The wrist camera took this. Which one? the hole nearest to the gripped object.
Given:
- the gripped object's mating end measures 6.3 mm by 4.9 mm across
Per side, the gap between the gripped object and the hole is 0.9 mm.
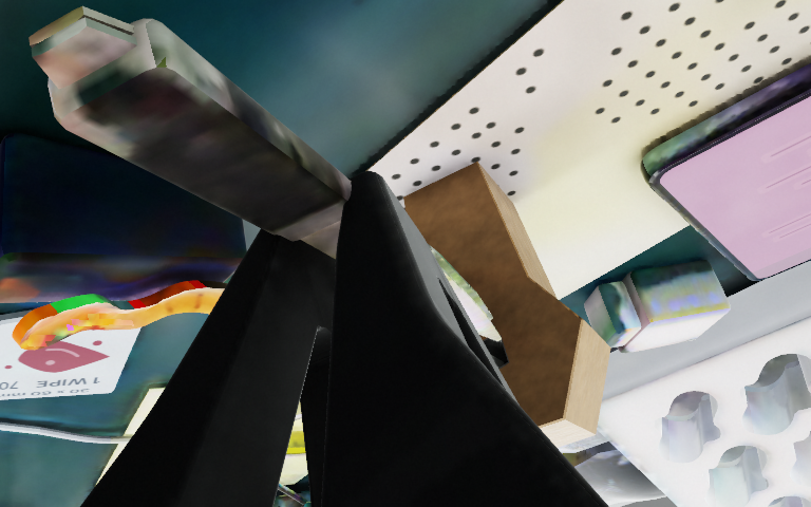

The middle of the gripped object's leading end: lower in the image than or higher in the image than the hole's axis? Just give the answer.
higher
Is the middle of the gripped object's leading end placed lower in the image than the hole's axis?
no
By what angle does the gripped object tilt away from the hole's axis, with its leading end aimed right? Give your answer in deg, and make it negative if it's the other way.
-9
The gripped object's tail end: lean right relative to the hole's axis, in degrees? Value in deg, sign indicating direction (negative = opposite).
+9
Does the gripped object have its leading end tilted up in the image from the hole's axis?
yes
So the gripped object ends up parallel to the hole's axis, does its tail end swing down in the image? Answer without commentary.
no
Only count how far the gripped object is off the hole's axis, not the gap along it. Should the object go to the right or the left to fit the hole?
It should go to the left.
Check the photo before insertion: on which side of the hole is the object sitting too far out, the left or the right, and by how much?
The right, 4.2 mm
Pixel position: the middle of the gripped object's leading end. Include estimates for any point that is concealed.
(494, 328)
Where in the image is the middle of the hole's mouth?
(492, 354)
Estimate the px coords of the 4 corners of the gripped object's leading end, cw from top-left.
(487, 317), (492, 315), (502, 339), (496, 341)
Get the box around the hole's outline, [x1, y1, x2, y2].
[476, 336, 508, 371]
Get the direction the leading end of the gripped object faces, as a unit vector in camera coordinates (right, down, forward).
[0.30, 0.23, 0.93]
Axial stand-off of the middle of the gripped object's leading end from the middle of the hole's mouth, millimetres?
9.1 mm
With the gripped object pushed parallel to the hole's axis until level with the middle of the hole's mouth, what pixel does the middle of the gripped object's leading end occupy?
(507, 336)
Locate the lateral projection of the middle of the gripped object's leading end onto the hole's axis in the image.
(479, 346)
